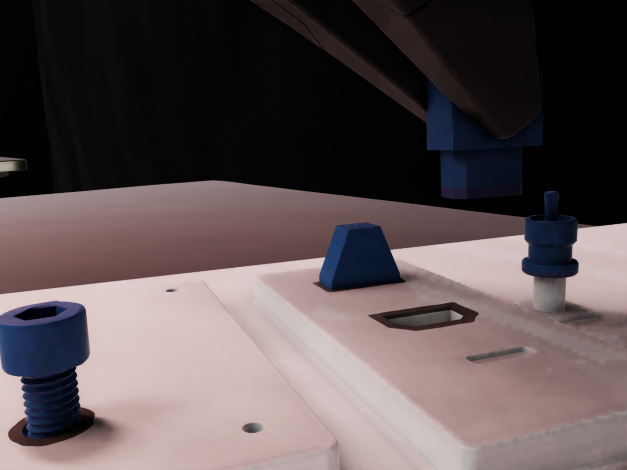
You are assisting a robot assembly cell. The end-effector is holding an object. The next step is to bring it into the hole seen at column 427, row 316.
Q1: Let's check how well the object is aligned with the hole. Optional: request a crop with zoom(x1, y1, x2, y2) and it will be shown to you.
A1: zoom(277, 80, 627, 430)
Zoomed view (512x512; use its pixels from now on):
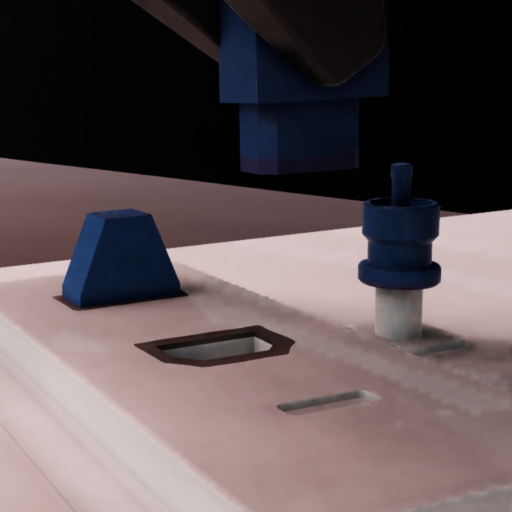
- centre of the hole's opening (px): [220, 346]
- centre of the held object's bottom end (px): [302, 169]
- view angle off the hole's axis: 73 degrees
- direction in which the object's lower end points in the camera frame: [0.05, 0.99, 0.15]

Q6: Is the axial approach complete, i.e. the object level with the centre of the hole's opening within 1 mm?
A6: no
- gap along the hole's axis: 2.8 cm
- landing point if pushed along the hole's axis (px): [301, 353]

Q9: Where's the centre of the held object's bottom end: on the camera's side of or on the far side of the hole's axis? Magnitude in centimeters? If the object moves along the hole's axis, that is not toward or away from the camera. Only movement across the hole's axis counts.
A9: camera's side, 0.2 cm

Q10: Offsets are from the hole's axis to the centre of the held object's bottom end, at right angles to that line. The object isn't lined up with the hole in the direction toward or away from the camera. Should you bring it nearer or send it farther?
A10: Farther

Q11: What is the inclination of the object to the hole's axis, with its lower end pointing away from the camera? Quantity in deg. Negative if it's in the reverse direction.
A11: -1

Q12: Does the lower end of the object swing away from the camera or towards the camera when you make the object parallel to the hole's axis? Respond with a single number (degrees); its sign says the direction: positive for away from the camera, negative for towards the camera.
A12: 1
